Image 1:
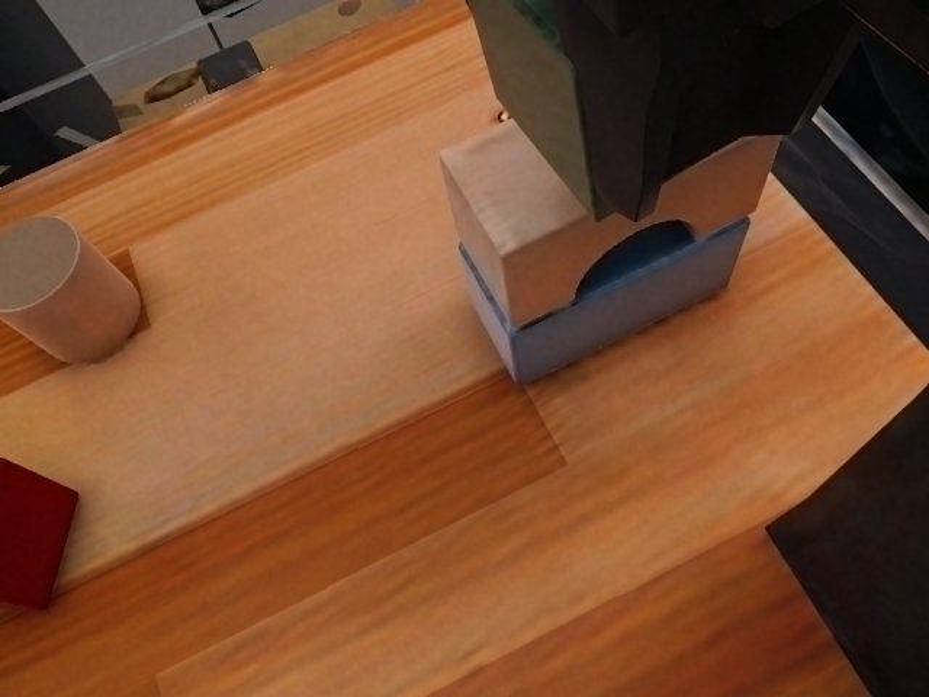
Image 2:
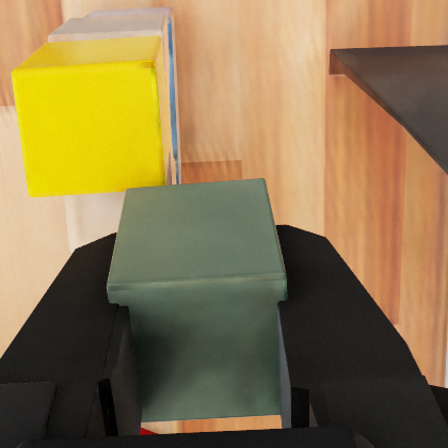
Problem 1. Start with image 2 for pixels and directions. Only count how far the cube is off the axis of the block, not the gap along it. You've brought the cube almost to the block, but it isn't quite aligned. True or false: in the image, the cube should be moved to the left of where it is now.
True
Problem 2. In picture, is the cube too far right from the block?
Yes
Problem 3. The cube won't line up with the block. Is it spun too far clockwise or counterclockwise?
It's spun 2° too far counterclockwise.
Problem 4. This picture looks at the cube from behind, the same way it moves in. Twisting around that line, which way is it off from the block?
Counterclockwise.
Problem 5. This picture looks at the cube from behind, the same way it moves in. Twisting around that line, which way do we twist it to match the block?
Clockwise.
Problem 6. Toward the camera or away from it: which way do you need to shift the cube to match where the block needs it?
Away
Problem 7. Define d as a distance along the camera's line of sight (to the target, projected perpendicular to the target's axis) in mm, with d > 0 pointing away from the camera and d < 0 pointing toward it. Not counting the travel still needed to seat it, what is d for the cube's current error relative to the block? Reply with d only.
-8.5
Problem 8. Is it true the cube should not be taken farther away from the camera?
No
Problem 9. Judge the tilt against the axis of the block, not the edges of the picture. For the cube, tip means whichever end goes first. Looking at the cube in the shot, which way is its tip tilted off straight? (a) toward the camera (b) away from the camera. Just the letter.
a
